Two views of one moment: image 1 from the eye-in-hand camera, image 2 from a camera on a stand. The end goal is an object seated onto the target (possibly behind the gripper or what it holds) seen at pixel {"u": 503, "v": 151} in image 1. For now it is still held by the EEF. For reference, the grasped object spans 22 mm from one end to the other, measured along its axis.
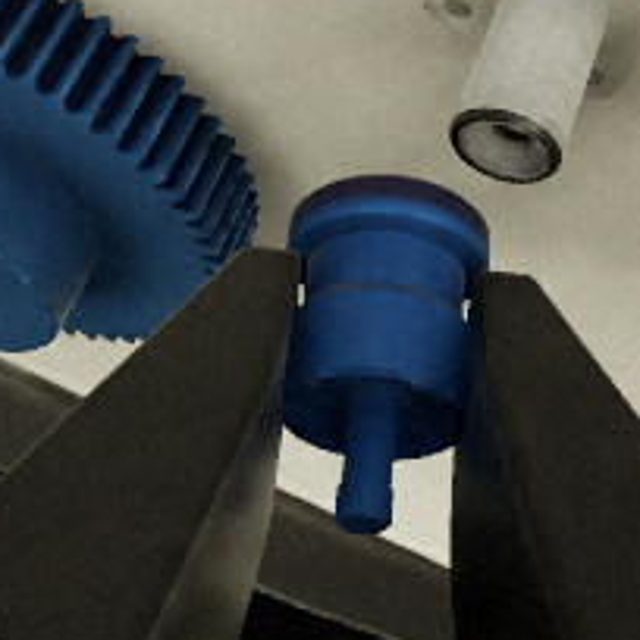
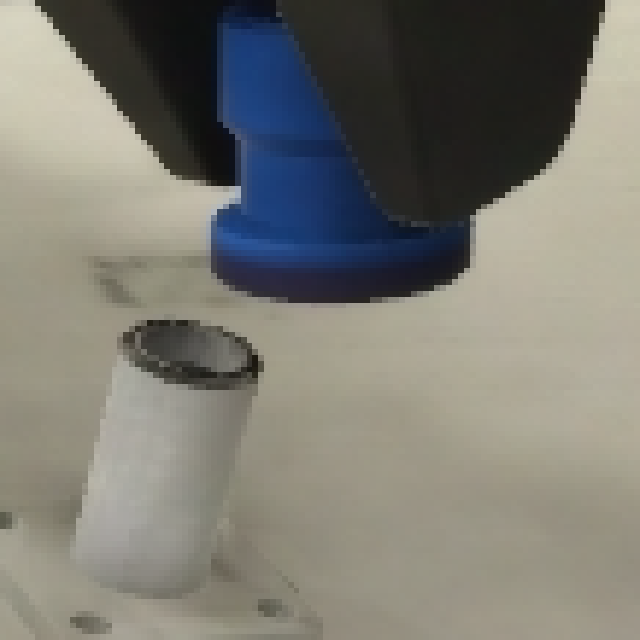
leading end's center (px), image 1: (390, 229)
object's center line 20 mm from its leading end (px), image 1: (365, 492)
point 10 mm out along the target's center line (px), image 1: (461, 265)
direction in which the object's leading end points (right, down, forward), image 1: [0.08, -0.78, 0.62]
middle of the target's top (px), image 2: (192, 348)
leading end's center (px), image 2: (338, 270)
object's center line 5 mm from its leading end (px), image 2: (340, 184)
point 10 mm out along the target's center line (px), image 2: (232, 190)
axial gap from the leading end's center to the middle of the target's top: 0.0070 m
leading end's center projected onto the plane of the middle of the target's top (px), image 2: (308, 380)
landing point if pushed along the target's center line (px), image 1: (421, 153)

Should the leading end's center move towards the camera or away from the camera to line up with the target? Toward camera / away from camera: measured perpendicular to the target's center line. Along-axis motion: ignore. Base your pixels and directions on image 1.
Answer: towards

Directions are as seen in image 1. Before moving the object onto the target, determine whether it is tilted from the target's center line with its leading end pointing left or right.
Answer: left

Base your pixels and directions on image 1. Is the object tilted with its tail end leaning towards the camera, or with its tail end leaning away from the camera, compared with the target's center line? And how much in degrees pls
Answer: towards, 5°

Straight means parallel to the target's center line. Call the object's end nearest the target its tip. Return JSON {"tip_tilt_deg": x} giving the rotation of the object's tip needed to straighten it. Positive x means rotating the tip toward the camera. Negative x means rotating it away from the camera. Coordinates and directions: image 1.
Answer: {"tip_tilt_deg": 5}

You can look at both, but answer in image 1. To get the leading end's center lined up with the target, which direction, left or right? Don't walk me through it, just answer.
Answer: right

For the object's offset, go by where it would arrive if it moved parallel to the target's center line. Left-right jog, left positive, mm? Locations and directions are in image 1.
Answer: -5.5 mm
